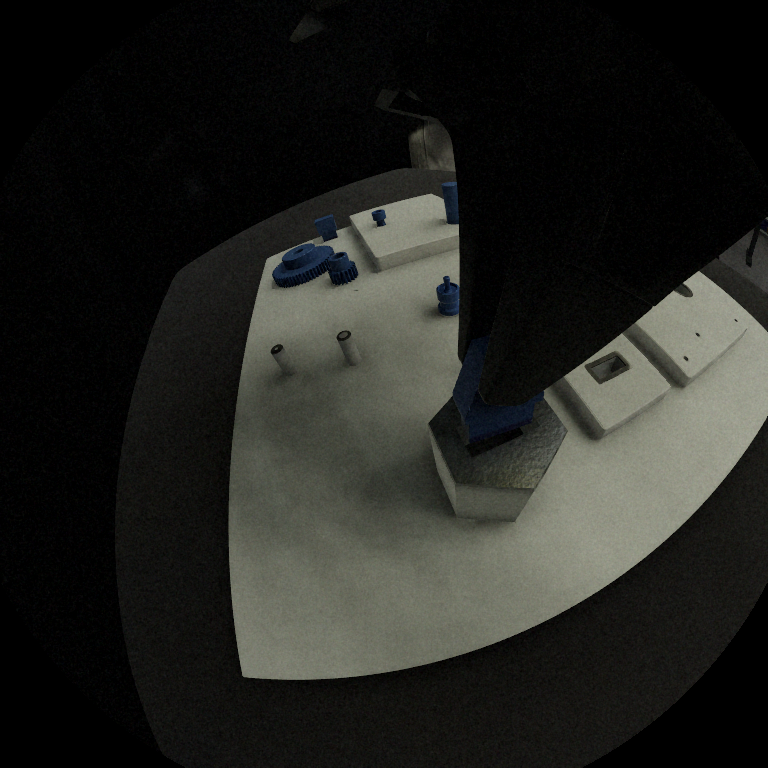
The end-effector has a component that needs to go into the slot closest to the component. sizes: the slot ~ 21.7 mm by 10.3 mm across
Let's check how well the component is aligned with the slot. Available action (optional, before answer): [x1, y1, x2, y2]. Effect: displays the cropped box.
[430, 350, 580, 500]
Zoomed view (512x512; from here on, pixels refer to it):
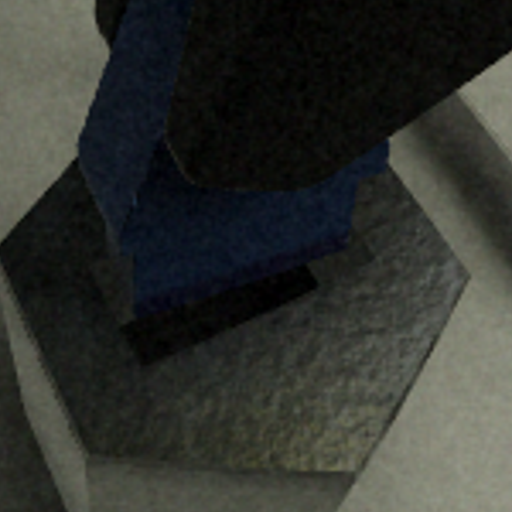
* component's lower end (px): [228, 254]
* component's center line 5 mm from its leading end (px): [231, 210]
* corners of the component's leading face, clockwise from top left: [108, 258], [310, 193], [347, 248], [135, 319]
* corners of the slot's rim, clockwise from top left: [88, 265], [313, 168], [376, 259], [140, 368]
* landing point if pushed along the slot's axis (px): [227, 265]
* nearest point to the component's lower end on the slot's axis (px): [235, 252]
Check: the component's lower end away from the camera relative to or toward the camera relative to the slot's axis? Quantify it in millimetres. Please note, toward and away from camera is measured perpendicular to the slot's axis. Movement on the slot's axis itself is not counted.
0 mm
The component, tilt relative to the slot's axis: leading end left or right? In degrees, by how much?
3 degrees right
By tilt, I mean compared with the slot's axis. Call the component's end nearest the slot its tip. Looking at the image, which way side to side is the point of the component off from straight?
Right
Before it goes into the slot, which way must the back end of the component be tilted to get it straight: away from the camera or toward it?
The back end must be tilted 8° toward the camera.
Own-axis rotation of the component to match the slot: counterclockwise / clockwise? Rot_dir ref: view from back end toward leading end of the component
counterclockwise
